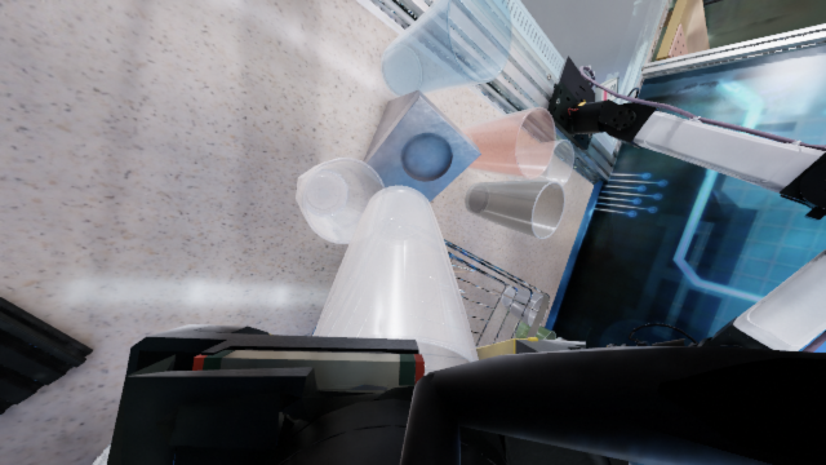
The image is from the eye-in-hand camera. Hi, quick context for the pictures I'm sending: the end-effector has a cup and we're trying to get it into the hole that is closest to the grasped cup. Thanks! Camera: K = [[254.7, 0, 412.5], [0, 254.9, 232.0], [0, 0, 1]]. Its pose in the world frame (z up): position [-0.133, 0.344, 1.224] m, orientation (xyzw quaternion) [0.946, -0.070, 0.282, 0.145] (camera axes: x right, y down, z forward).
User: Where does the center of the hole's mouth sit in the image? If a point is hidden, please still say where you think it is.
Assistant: (426, 158)
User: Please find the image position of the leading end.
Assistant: (399, 214)
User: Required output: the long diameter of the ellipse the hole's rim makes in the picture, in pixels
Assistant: 52 px
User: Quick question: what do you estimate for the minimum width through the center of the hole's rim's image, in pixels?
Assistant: 48 px
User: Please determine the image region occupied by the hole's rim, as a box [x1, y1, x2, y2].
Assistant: [400, 132, 452, 181]
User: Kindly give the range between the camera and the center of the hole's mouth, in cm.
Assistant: 32.2 cm
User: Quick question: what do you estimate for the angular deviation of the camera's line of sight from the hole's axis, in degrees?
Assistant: 25.9°
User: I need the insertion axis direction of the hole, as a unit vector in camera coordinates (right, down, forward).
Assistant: [-0.02, -0.67, 0.75]
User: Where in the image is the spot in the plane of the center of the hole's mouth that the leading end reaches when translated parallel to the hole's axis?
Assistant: (401, 159)
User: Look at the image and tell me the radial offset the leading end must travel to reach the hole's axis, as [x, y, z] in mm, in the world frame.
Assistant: [25.2, -0.7, 16.6]
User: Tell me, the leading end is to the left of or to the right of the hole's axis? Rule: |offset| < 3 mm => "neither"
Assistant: left
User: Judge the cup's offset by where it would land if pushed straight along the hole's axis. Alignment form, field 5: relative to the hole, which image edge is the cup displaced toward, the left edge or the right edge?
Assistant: Left edge
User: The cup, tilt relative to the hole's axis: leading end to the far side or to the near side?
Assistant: far side
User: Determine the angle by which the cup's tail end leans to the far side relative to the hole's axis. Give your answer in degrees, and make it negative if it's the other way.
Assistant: -3.1
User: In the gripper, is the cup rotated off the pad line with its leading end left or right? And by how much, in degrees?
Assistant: left, 0.7°
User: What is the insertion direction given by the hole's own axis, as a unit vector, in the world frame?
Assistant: [0.51, 0.40, -0.76]
